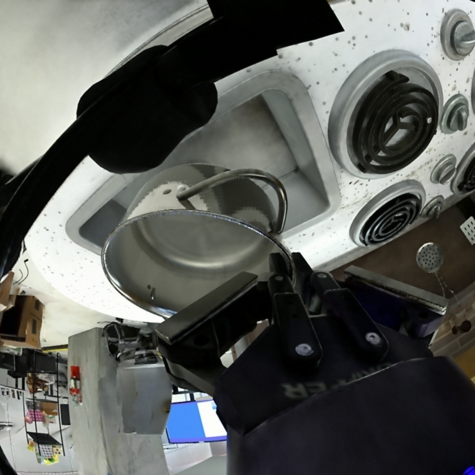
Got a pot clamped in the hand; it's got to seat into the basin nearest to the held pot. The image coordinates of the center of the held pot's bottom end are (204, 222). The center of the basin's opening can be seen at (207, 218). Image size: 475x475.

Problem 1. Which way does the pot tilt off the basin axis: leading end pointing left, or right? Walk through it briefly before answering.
Leading end at (204, 222)
50 mm back along its center line: (197, 272)
If it were straight, that would be at (212, 275)
The difference has a component of 14.0 px left
At about 1.44 px/mm, that's 14.0 / 1.44 = 9.7 mm
Its back end leans asin(9.7 / 50) = 11° that way, so its leading end points right
=> Right
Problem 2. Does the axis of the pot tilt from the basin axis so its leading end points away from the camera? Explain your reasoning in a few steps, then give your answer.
Leading end at (204, 222)
50 mm back along its center line: (197, 272)
If it were straight, that would be at (212, 275)
The difference has a component of 4.4 px towards the camera
At about 0.68 px/mm, that's 4.4 / 0.68 = 6.5 mm
Its back end leans asin(6.5 / 50) = 7° that way, so its leading end points away from the camera
=> Yes
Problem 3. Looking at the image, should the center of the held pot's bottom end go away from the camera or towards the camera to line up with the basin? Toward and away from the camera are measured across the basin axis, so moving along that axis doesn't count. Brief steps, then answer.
Leading end at (204, 222), basin at (207, 218)
Gap along the axis ≈ 21.7 mm
Pushed straight in, it lands at (201, 203)
Its miss has a component of 16.0 px towards the camera
Scale that way ≈ 0.74 px/mm
Offset = 16.0 / 0.74 = 21.6 mm
=> Away
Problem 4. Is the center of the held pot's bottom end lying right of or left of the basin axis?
Left
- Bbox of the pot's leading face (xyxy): [144, 166, 267, 260]
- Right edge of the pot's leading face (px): (267, 220)
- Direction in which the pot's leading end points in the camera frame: [0.00, -0.72, 0.69]
